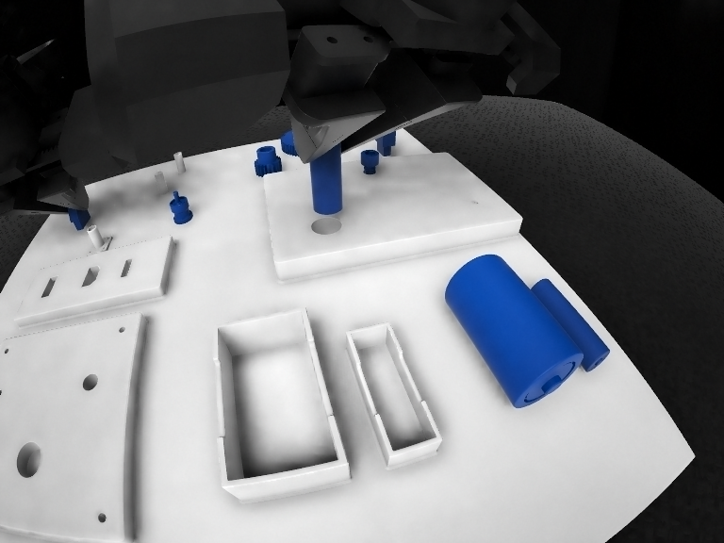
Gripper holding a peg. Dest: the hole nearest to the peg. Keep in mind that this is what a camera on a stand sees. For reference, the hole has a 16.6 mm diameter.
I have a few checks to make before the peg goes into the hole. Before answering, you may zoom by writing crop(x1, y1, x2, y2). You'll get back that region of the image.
crop(280, 130, 400, 250)
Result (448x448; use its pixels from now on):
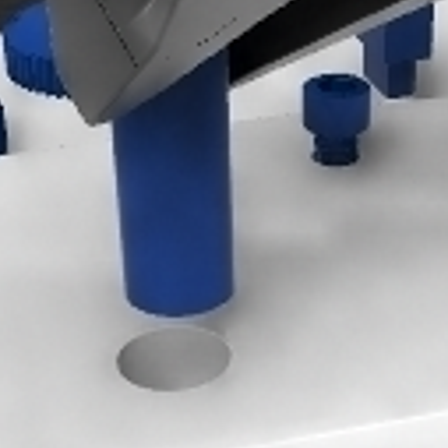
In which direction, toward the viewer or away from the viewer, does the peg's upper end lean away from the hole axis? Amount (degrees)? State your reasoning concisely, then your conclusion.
Lower end at (180, 292)
30 mm back along its center line: (168, 96)
If it were straight, that would be at (168, 102)
The difference has a component of 6.1 px away from the viewer
At about 2.86 px/mm, that's 6.1 / 2.86 = 2.1 mm
Its upper end leans asin(2.1 / 30) = 4° that way, so its lower end points toward the viewer
Final answer: 4° away
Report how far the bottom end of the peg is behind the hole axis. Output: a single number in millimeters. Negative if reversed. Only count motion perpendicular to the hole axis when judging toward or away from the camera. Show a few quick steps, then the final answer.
Lower end at (180, 292), hole at (173, 356)
Gap along the axis ≈ 10.2 mm
Pushed straight in, it lands at (184, 350)
Its miss has a component of 5.1 px away from the viewer
Scale that way ≈ 3.75 px/mm
Offset = 5.1 / 3.75 = 1.4 mm
Final answer: 1.4
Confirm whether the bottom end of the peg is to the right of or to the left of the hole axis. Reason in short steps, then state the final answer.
Lower end at (180, 292), hole at (173, 356)
Gap along the axis ≈ 10.2 mm
Pushed straight in, it lands at (184, 350)
Its miss has a component of 11.0 px to the right
Scale that way ≈ 6.74 px/mm
Offset = 11.0 / 6.74 = 1.6 mm
Final answer: right
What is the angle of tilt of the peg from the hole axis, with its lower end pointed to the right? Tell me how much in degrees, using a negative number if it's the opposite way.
0
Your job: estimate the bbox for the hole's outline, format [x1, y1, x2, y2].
[117, 326, 229, 389]
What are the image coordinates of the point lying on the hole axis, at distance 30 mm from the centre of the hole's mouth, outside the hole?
(160, 175)
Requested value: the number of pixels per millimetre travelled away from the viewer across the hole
3.8
